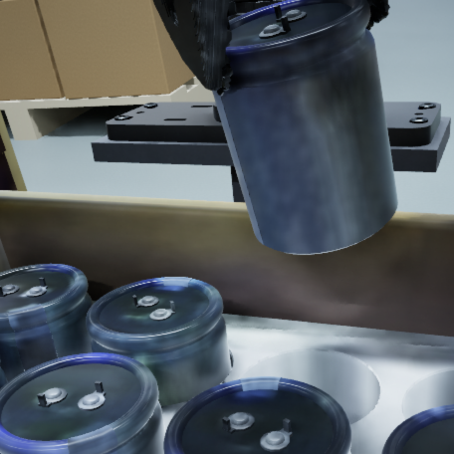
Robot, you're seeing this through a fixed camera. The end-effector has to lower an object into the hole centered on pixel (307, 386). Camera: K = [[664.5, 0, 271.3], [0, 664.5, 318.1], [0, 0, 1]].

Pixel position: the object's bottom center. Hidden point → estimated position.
(325, 216)
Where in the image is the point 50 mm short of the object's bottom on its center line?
(281, 19)
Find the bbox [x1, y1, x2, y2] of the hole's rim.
[235, 349, 380, 432]
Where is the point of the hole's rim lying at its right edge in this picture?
(380, 385)
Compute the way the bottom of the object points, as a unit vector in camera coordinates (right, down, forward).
[0.24, 0.78, 0.58]
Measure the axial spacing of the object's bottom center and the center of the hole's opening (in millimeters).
42.4 mm
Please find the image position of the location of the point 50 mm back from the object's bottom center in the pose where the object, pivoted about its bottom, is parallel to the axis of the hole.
(320, 8)
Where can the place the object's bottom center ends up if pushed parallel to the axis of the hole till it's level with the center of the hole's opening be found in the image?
(328, 353)
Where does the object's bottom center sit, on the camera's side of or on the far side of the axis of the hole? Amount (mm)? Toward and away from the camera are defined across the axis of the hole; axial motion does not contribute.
Far side, 16.8 mm
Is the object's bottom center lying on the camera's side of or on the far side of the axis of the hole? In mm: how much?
Far side, 16.8 mm
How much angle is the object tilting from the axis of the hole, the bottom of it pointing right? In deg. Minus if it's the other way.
10
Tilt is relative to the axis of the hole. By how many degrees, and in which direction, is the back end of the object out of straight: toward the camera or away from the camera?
8°, toward the camera
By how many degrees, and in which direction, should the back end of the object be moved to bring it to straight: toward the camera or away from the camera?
8°, away from the camera
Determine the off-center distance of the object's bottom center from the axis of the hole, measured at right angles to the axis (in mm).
18.0 mm
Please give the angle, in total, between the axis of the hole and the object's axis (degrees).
13°
